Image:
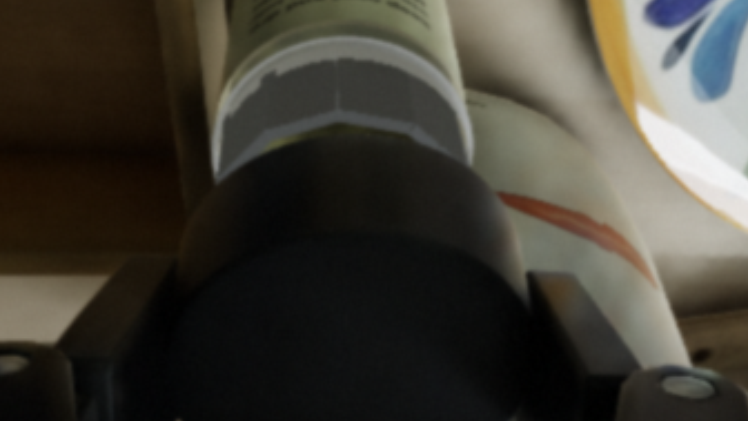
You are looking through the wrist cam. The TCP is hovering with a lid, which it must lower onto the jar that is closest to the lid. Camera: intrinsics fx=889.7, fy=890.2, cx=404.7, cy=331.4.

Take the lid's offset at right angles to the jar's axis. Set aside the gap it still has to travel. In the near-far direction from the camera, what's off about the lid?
It's too near the camera.
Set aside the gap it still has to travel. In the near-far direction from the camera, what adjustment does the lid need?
Move it farther from the camera.
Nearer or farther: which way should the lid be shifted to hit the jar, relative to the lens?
Farther
